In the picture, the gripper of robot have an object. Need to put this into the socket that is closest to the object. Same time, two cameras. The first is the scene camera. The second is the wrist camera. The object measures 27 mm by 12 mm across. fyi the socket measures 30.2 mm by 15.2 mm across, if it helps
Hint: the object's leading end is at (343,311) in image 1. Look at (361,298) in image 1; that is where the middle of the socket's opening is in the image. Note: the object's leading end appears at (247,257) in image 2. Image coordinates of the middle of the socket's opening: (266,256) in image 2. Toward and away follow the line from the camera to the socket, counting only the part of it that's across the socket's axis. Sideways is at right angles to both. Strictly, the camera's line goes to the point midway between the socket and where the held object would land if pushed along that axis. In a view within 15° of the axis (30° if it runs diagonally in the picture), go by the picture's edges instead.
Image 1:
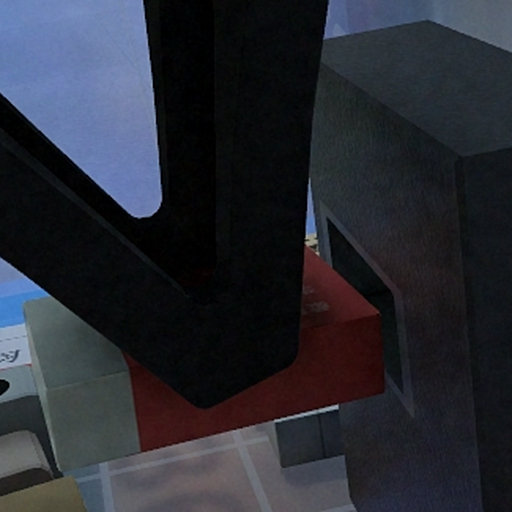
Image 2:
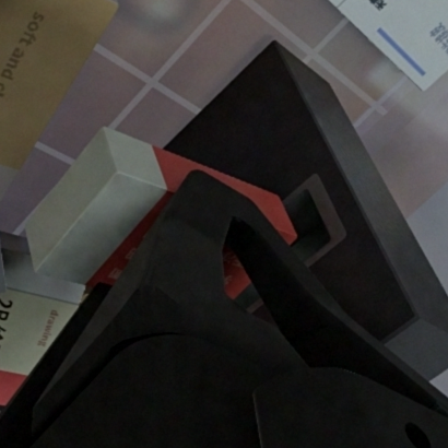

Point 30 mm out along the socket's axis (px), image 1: (159,341)
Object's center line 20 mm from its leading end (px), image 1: (209,341)
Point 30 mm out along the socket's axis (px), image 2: (164,204)
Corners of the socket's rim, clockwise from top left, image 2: (208,271), (307,187), (332,239), (226,324)
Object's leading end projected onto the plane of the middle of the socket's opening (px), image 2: (258,262)
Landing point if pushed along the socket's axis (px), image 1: (367,306)
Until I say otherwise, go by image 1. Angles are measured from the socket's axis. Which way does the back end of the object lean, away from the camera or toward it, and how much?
Toward the camera, 7 degrees.
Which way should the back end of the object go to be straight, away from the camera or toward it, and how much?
Away from the camera, 7 degrees.
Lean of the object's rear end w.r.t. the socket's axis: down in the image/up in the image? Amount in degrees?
1° down
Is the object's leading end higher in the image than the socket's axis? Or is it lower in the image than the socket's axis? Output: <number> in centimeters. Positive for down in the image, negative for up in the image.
0.13
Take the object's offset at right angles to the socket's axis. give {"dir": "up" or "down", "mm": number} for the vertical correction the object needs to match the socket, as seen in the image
{"dir": "up", "mm": 1.3}
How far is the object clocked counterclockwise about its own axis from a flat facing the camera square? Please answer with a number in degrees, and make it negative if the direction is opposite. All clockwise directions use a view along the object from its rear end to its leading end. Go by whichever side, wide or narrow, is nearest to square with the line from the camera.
-28
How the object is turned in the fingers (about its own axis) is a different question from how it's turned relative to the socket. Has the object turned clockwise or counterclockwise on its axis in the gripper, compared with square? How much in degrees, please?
2° clockwise
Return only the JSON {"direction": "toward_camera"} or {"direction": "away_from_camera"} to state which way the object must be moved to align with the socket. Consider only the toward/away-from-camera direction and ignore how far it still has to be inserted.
{"direction": "away_from_camera"}
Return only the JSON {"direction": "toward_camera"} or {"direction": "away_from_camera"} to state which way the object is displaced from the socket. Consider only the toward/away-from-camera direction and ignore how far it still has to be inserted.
{"direction": "toward_camera"}
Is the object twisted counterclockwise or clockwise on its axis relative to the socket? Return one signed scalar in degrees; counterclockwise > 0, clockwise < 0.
0
